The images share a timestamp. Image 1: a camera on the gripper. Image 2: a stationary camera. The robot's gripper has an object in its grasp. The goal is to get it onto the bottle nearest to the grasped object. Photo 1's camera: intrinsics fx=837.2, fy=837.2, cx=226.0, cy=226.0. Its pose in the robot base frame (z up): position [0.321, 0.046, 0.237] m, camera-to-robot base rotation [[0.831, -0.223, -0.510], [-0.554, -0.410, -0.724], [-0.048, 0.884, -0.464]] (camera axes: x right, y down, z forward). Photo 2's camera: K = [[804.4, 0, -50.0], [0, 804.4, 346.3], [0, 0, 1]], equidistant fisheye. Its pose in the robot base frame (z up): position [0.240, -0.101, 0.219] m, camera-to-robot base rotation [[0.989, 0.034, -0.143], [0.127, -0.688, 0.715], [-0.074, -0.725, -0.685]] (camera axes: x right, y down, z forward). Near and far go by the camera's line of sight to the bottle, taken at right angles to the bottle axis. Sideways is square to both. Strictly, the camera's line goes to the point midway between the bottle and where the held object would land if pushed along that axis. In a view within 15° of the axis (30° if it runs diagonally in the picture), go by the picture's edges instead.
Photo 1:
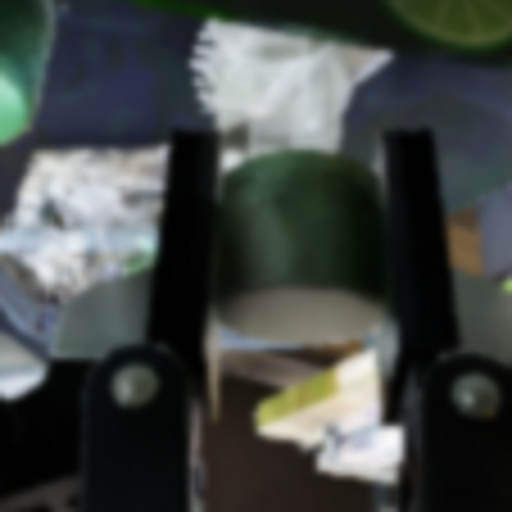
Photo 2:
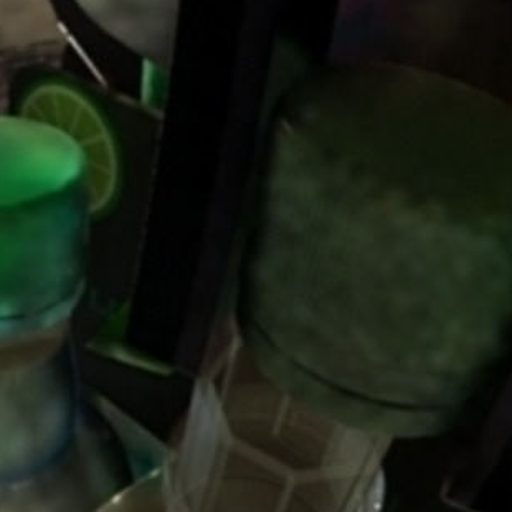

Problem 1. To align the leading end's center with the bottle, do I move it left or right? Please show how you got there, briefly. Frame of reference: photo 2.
Leading end at [369, 329], bottle at [301, 398]
Gap along the axis ≈ 9.4 mm
Pushed straight on, it lands at [342, 402]
Its miss has a component of 40.0 px right
Scale that way ≈ 10.17 px/mm
Offset = 40.0 / 10.17 = 3.9 mm
So: left
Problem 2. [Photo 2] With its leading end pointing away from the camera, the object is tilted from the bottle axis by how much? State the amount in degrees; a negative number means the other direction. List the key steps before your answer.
Leading end at [369, 329]
20 mm back along its center line: [431, 128]
If it were straight, that would be at [430, 127]
The difference has a component of 0.7 px towards the camera
At about 5.37 px/mm, that's 0.7 / 5.37 = 0.1 mm
Its back end leans asin(0.1 / 20) = 0° that way
So: 0
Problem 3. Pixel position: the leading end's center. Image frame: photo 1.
[300, 193]
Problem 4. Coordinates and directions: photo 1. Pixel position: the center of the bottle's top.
[276, 146]
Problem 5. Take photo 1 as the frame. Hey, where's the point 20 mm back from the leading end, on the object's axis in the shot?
[299, 318]
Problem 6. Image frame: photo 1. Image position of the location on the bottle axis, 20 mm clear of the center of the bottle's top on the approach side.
[273, 261]
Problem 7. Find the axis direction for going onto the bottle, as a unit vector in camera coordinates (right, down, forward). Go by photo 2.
[0.07, 0.72, 0.68]
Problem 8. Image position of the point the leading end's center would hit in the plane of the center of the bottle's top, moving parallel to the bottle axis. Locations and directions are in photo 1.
[300, 141]
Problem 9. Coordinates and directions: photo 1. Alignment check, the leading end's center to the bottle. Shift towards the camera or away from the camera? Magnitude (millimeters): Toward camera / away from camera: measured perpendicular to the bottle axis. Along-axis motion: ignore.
away, 1.7 mm
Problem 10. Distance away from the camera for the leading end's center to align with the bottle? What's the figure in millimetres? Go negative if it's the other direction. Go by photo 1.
1.7
